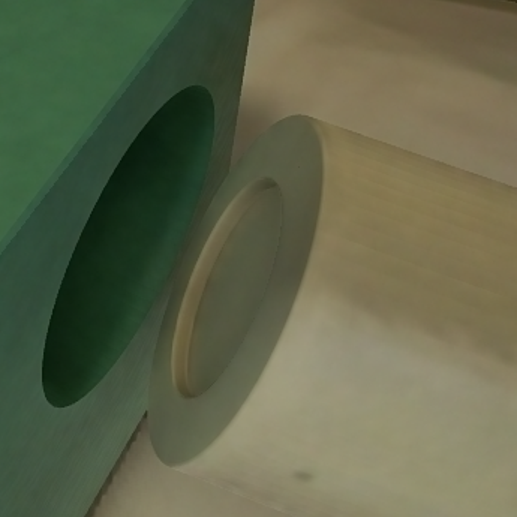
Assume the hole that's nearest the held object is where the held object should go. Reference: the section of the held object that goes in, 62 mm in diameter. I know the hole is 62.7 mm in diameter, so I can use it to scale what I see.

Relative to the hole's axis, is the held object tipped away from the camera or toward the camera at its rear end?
Away
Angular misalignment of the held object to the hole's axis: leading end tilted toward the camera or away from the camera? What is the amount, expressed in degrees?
25° toward
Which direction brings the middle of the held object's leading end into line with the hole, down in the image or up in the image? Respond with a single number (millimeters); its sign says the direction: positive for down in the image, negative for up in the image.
1
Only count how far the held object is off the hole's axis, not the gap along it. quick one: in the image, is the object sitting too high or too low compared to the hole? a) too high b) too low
a
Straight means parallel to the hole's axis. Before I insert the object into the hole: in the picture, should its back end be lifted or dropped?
Dropped
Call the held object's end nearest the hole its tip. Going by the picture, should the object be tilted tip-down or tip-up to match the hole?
tip-up
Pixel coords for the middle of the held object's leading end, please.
(219, 285)
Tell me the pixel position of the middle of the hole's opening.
(137, 252)
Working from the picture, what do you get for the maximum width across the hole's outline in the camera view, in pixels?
352
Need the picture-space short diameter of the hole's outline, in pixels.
96
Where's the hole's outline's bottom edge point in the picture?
(65, 407)
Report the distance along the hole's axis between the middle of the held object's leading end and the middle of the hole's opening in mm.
15 mm
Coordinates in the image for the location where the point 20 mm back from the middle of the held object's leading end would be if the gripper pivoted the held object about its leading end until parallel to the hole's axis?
(345, 341)
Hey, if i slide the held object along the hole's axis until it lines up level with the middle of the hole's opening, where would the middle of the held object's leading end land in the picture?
(138, 248)
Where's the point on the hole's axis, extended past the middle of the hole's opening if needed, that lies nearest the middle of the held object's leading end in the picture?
(217, 288)
